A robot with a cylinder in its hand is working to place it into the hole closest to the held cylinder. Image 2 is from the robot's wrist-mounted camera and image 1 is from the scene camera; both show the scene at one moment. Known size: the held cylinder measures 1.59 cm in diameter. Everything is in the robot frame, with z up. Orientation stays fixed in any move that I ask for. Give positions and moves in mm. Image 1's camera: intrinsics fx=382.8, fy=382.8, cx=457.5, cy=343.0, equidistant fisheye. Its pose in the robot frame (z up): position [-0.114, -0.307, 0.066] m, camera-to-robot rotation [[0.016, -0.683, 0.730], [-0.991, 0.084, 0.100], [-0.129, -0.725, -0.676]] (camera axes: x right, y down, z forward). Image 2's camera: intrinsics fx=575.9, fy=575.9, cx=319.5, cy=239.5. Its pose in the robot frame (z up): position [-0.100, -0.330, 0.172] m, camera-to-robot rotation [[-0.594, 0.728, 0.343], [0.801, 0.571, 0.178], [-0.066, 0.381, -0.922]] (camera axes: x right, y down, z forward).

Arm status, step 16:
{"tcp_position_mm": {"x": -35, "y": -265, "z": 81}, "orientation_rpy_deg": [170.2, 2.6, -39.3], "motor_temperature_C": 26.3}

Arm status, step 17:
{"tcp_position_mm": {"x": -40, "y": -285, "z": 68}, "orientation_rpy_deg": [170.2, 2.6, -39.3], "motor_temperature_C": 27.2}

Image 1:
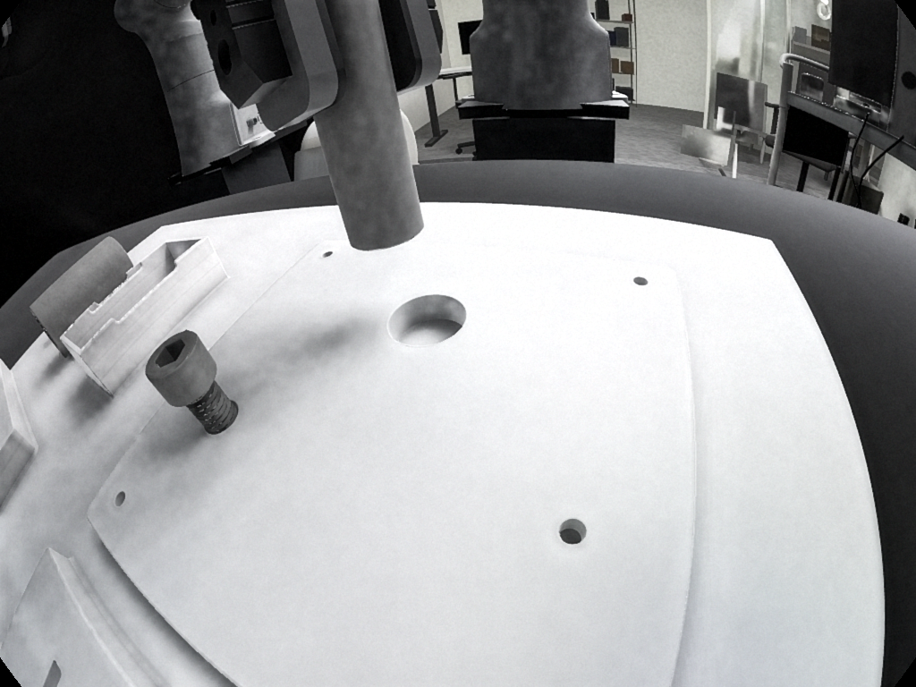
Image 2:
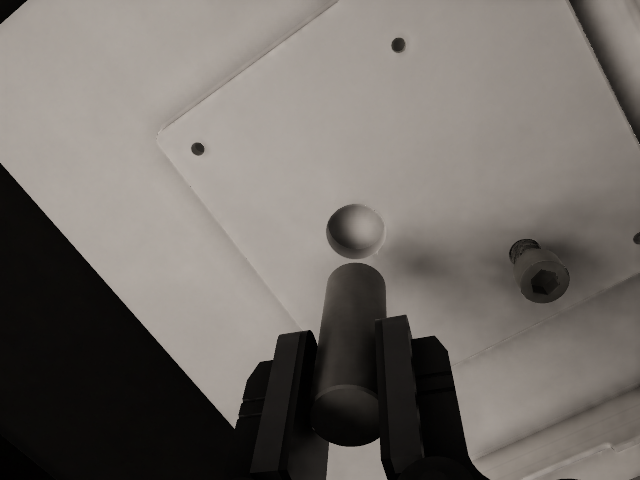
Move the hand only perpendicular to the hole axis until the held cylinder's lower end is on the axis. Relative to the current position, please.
{"x": -7, "y": -6, "z": 0}
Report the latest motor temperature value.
27.2 C
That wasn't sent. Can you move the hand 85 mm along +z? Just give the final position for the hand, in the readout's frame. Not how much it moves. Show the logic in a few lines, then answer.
Now at {"x": -40, "y": -285, "z": 68}
Move by {"x": 0, "y": 0, "z": 85}
x: -40 + 0 = -40
y: -285 + 0 = -285
z: 68 + 85 = 153
=> {"x": -40, "y": -285, "z": 153}
